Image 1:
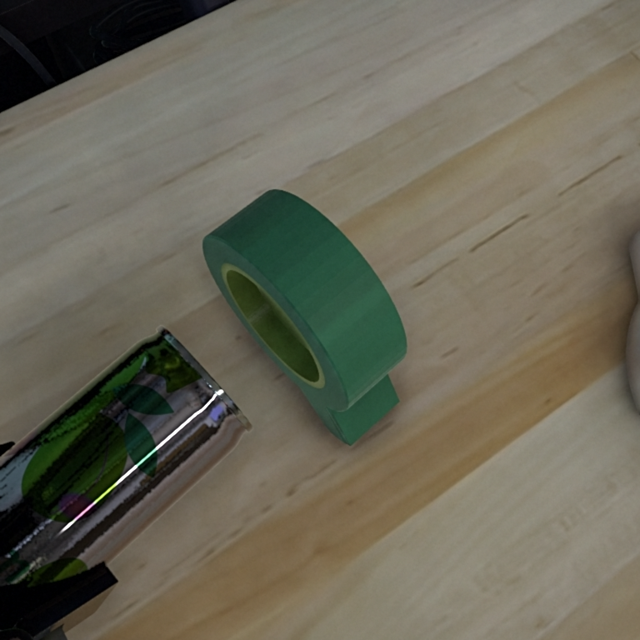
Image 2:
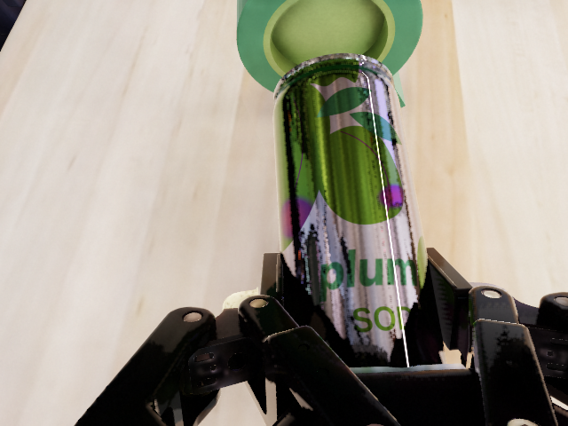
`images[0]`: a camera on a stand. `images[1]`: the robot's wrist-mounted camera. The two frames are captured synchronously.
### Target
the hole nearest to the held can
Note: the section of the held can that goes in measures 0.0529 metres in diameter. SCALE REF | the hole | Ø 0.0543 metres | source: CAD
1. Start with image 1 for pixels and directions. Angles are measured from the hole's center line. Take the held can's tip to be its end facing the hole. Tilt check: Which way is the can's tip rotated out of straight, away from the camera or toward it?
The tip is rotated 4° toward the camera.

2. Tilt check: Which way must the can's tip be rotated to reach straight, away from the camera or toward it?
The tip must be rotated 4° away from the camera.

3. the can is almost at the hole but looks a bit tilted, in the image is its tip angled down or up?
its tip is angled up.

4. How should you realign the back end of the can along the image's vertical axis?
Tilt it up

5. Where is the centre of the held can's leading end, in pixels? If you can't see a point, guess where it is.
[207, 376]

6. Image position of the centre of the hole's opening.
[271, 327]

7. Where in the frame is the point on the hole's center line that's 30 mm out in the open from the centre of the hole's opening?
[210, 376]

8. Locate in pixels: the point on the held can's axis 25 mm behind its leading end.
[155, 422]

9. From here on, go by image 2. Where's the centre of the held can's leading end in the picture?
[332, 94]

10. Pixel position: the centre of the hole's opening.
[328, 42]

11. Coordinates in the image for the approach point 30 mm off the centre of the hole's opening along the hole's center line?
[334, 93]

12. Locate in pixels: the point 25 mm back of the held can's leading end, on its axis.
[338, 145]

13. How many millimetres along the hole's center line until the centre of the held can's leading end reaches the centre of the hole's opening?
30.8 mm

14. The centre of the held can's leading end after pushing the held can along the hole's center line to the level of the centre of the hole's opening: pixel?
[327, 42]

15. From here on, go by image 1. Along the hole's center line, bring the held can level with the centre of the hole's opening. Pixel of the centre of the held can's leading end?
[270, 325]

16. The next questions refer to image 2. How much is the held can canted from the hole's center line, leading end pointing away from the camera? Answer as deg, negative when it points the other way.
-5
